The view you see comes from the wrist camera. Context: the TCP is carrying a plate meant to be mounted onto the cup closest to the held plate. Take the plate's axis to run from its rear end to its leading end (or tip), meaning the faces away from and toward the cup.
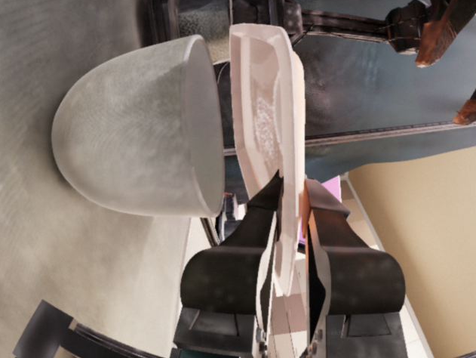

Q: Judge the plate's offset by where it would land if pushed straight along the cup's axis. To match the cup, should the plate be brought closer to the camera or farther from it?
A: Closer
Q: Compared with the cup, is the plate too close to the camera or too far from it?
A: Too far
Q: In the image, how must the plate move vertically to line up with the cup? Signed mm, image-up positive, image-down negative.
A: +2.5 mm
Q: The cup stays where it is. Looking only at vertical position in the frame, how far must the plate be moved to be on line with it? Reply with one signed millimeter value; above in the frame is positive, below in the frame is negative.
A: +2.5 mm
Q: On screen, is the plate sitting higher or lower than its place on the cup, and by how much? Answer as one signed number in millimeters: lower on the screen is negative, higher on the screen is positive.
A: -2.5 mm
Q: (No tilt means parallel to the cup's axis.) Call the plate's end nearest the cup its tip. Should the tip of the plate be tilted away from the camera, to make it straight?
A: Yes
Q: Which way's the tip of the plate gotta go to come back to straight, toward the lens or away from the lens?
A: Away
